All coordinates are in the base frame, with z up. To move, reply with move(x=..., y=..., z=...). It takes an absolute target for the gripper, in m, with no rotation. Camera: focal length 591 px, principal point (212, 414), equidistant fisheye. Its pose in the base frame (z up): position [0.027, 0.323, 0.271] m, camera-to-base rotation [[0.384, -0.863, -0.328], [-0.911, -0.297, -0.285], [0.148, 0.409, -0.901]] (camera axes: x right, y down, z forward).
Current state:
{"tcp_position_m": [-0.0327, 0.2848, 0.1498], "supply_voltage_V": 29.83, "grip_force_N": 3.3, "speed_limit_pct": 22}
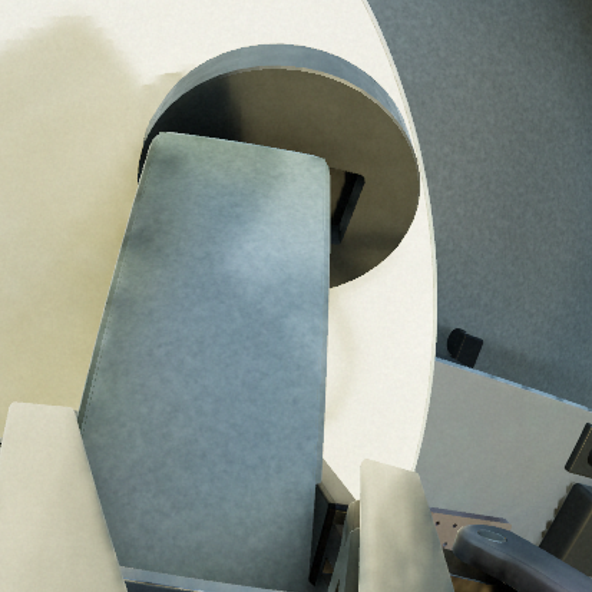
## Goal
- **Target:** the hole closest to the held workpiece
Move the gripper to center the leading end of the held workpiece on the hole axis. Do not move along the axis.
move(x=-0.0403, y=0.2666, z=0.1444)
